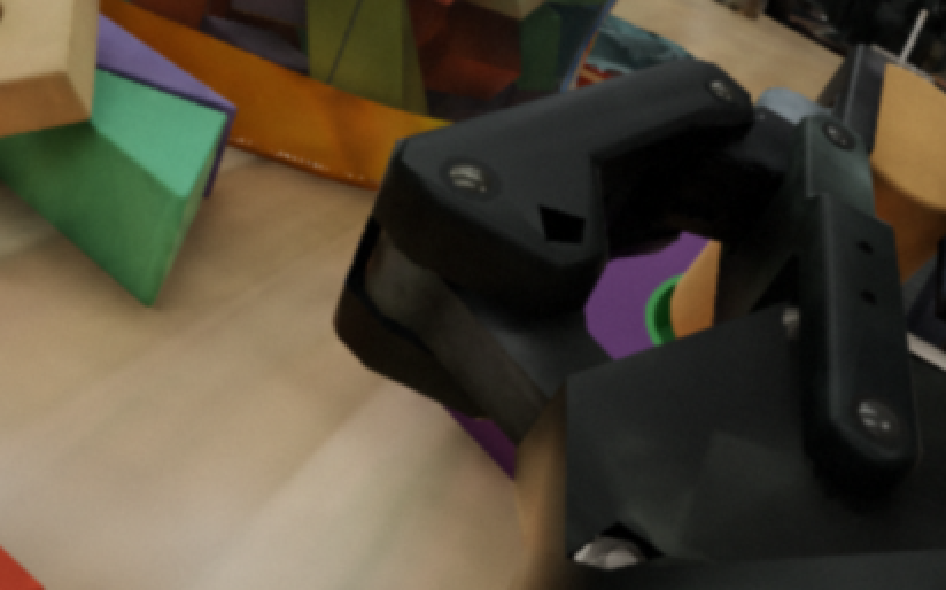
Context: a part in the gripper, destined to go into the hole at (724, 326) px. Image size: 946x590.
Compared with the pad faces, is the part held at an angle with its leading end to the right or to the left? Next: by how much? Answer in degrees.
1 deg left
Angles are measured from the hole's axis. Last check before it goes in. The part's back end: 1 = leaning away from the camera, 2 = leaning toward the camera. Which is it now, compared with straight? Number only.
2
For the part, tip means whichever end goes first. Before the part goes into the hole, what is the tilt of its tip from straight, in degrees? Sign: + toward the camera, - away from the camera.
-6°
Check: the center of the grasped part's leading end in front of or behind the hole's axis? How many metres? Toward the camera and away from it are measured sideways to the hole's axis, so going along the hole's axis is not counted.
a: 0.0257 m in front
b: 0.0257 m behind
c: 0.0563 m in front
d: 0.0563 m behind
a
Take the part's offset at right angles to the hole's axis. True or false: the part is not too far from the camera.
True
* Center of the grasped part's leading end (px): (738, 329)
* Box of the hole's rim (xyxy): [654, 277, 793, 381]
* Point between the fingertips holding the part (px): (911, 135)
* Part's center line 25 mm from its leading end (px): (788, 274)
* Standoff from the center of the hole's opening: 0.0247 m
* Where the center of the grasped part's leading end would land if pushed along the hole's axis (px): (715, 394)
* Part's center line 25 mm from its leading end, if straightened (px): (765, 255)
